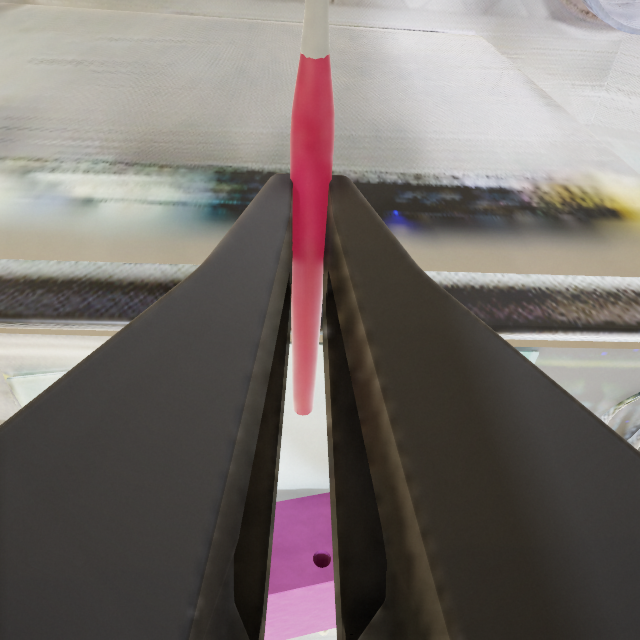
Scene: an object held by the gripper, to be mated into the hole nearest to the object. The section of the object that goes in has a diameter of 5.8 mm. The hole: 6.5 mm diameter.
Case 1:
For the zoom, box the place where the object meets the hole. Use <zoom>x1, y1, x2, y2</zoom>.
<zoom>140, 300, 480, 640</zoom>
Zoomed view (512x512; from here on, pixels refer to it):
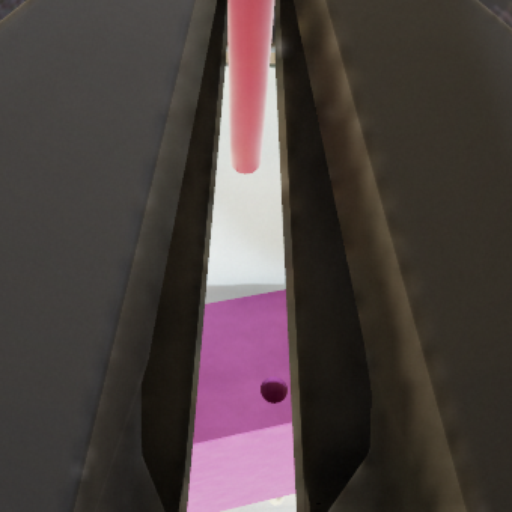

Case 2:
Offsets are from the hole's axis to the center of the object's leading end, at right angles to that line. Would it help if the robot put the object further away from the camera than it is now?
No
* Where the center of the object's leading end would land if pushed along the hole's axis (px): x=232, y=379
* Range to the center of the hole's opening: 20.7 cm
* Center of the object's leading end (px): x=245, y=161
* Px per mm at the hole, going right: 4.3

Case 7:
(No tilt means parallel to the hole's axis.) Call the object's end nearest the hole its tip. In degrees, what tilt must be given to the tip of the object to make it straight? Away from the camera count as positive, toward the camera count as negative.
-17°

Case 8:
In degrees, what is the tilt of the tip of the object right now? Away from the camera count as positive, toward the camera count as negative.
+17°
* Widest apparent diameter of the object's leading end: 31 px
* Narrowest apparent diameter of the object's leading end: 28 px
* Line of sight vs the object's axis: 25 deg
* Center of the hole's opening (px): x=274, y=389
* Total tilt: 17 deg
